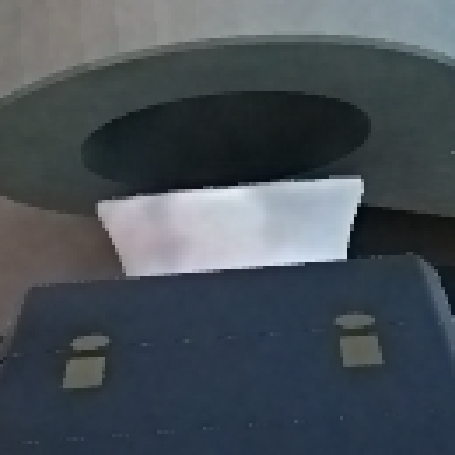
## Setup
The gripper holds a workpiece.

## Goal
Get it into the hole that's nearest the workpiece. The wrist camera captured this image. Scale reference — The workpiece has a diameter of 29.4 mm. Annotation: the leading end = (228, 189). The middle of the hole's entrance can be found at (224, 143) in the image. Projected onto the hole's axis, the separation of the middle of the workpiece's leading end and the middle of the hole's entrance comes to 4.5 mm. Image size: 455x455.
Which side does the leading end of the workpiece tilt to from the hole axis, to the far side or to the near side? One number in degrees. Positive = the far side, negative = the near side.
-15
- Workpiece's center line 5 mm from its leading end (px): (232, 235)
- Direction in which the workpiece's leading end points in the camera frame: [-0.09, -0.99, 0.09]
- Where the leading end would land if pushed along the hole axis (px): (224, 151)
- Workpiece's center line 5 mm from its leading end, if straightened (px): (233, 233)
